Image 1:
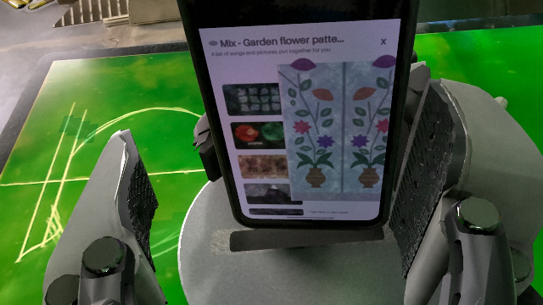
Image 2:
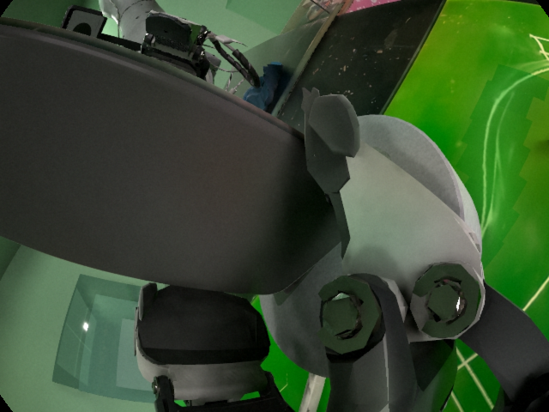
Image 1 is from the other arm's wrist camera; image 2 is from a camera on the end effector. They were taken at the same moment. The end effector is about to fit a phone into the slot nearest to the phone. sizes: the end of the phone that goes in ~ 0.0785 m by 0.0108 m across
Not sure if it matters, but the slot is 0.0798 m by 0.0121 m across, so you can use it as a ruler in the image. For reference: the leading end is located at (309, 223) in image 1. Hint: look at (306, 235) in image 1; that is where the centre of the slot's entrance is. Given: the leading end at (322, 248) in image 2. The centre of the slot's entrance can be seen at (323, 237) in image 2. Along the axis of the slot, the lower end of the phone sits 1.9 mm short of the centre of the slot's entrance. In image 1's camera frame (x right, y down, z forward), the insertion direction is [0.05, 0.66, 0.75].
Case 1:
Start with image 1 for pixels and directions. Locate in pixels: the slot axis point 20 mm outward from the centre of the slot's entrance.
(306, 214)
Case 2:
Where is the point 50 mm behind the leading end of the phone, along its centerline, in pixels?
(305, 154)
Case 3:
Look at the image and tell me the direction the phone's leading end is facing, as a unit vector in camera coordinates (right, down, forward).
[0.10, 0.72, 0.68]
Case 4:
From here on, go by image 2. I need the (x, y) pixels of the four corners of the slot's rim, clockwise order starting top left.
(363, 163), (379, 174), (285, 296), (279, 280)
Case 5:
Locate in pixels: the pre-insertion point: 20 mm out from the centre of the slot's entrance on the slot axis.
(290, 227)
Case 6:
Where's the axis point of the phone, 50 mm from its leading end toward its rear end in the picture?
(225, 225)
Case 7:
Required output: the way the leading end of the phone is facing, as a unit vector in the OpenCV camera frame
[0.79, 0.27, 0.56]
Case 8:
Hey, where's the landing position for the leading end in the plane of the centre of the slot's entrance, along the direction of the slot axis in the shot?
(325, 249)
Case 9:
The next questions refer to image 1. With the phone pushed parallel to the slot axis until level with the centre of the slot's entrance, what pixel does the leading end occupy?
(309, 225)
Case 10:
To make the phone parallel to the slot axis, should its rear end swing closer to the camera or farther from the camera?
Closer
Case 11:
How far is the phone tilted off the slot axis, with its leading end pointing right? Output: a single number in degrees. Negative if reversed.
3
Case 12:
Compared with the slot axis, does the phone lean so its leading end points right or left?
Right
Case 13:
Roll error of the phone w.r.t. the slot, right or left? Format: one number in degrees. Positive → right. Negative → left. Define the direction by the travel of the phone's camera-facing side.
-9
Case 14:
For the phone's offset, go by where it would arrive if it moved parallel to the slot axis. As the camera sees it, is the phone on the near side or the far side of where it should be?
the far side
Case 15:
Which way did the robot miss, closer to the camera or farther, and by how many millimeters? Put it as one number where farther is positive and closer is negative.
+6 mm
